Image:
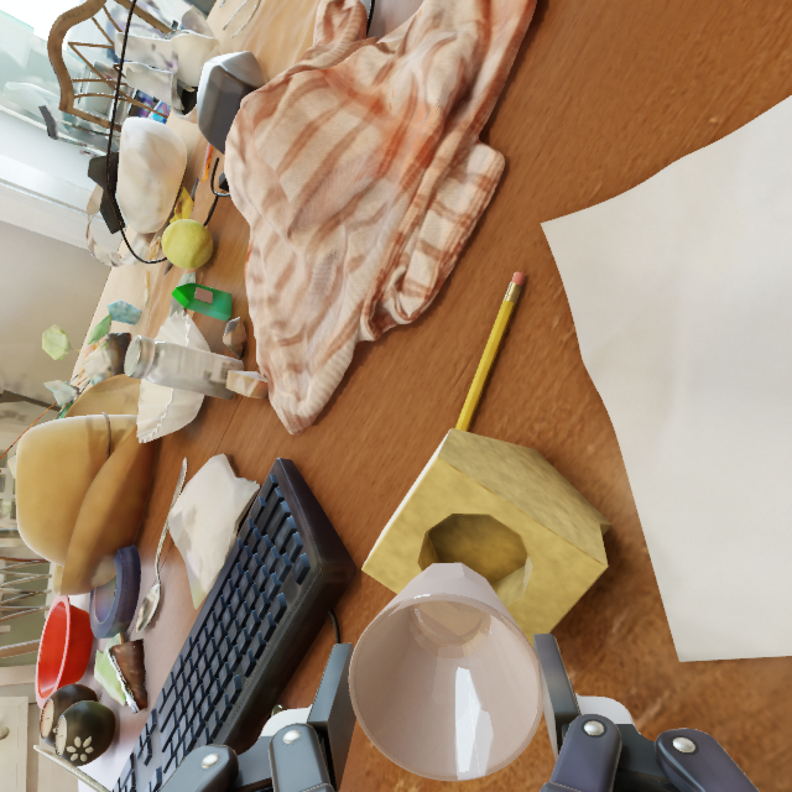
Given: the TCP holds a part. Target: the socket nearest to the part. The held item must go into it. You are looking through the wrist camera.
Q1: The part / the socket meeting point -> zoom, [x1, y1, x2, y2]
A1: [250, 382, 660, 792]
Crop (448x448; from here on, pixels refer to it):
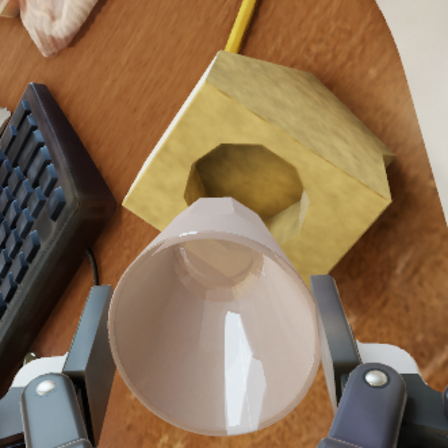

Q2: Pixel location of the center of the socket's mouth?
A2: (244, 198)

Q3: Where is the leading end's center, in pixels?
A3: (218, 242)

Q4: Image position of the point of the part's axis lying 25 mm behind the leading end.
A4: (216, 276)

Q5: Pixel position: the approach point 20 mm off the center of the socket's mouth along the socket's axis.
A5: (238, 229)

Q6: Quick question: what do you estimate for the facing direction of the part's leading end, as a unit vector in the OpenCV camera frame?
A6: [0.12, -0.08, 0.99]

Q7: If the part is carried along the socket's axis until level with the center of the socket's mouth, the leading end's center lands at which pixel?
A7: (225, 217)

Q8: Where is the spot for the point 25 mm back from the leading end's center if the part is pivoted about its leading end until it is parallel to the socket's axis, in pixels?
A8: (207, 287)

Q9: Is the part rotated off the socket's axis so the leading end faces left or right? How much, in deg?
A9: left, 5°

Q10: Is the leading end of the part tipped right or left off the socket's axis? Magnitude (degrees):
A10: left, 5°

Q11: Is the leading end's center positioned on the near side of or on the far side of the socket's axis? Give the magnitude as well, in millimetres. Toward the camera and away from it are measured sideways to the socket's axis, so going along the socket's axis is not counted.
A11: far side, 10 mm

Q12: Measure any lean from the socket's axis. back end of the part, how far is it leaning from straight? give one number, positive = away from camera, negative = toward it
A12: -11°

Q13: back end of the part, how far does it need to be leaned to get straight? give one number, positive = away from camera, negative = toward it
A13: +11°
